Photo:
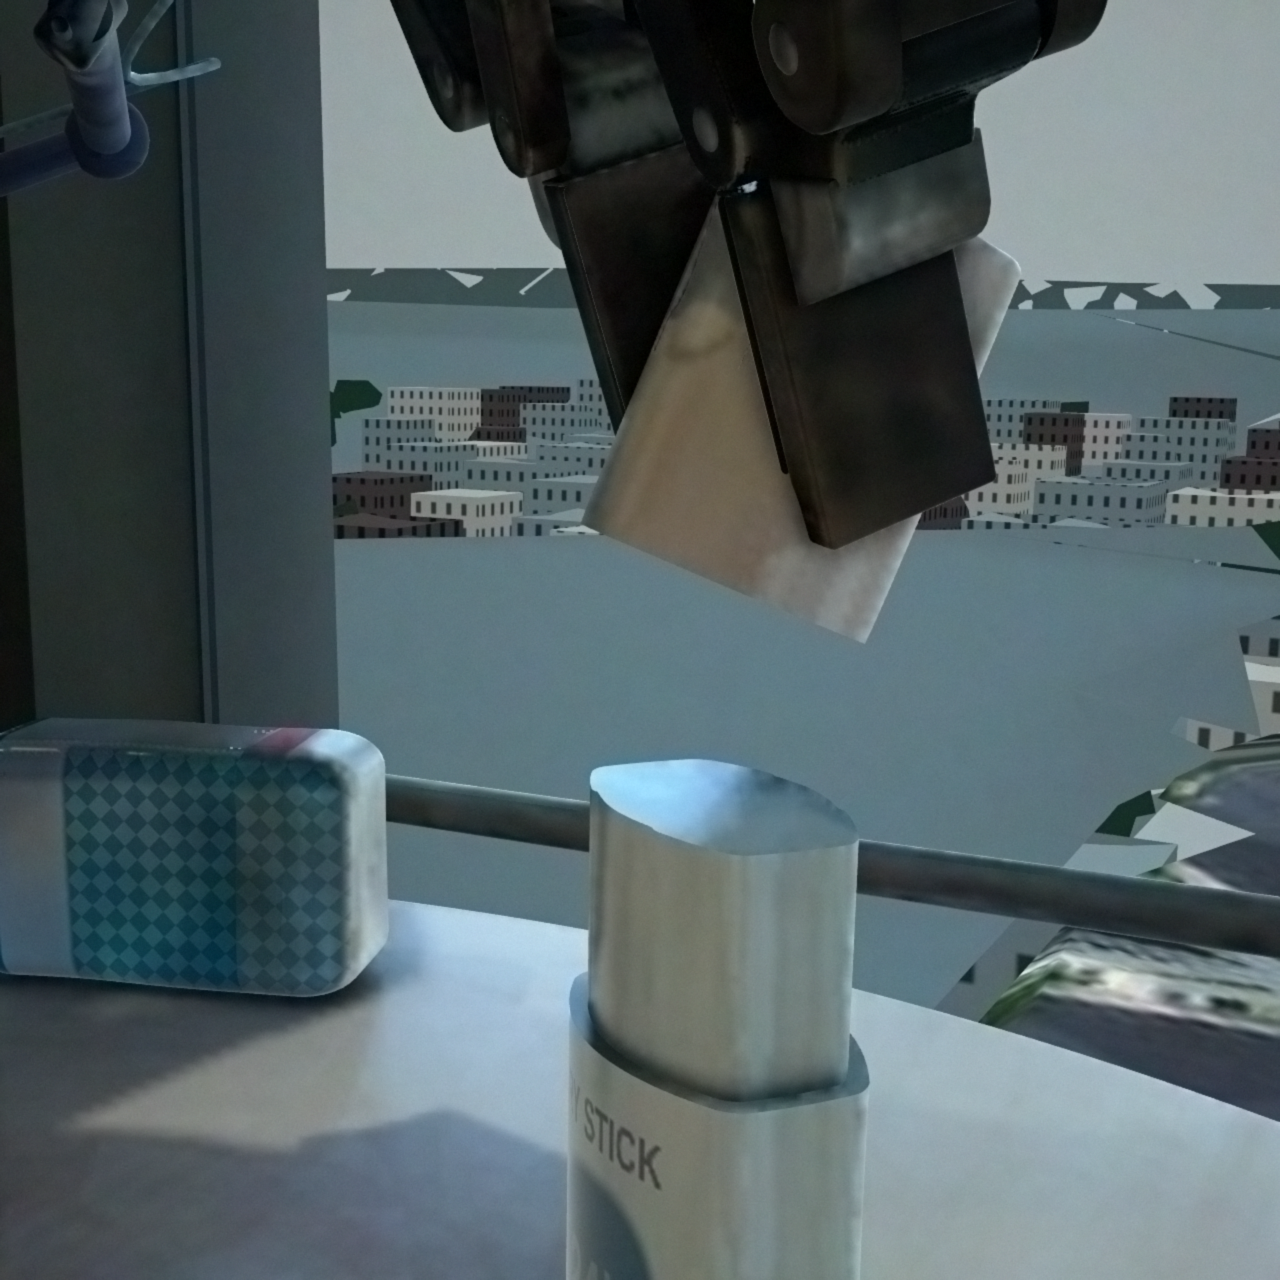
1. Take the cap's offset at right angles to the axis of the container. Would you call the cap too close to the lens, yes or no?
No
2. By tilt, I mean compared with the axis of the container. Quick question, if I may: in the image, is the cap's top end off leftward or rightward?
It is off 21° rightward.
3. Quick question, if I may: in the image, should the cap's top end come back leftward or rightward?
It should come back 21° leftward.
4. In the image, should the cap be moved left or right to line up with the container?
Right
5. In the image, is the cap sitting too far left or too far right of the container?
Left
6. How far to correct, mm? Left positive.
-1.1 mm
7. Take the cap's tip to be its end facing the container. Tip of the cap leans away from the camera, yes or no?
No
